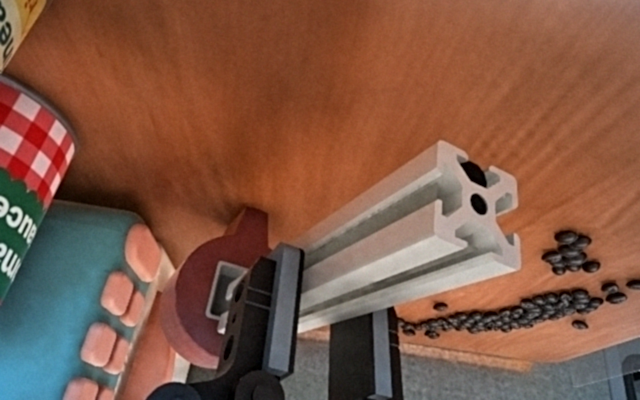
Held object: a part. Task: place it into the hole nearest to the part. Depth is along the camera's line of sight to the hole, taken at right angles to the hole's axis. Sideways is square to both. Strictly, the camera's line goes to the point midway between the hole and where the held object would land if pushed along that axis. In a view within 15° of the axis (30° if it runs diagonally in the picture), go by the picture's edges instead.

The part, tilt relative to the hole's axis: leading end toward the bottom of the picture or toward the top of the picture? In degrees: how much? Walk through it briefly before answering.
Leading end at [246, 313]
50 mm back along its center line: [296, 289]
If it were straight, that would be at [298, 286]
The difference has a component of 2.0 px toward the bottom of the picture
At about 2.97 px/mm, that's 2.0 / 2.97 = 0.7 mm
Its rear end leans asin(0.7 / 50) = 1° that way, so its leading end points toward the top of the picture
So: Up, 1°
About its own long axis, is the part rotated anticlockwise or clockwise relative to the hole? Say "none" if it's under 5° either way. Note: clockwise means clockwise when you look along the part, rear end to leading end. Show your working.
Across its leading end, its midline runs from [240, 338] to [252, 289]
Matched to the hole, that would run from [241, 338] to [251, 289]
So it's rolled about 1° clockwise
So: none
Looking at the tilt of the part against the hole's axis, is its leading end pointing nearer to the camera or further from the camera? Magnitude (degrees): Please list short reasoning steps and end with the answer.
Leading end at [246, 313]
50 mm back along its center line: [296, 289]
If it were straight, that would be at [298, 286]
The difference has a component of 3.2 px nearer to the camera
At about 2.6 px/mm, that's 3.2 / 2.6 = 1.2 mm
Its rear end leans asin(1.2 / 50) = 1° that way, so its leading end points further from the camera
So: Further, 1°
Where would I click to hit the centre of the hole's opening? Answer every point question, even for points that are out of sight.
[239, 295]
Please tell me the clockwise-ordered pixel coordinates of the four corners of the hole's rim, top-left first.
[221, 264], [267, 277], [258, 326], [208, 314]
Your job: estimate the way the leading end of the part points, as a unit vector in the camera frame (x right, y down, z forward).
[-0.47, 0.36, 0.81]
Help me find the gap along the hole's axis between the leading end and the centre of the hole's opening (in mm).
4.5 mm
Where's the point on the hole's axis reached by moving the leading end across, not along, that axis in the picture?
[243, 292]
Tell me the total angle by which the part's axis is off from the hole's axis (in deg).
2°
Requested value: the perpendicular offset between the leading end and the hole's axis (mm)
8.7 mm
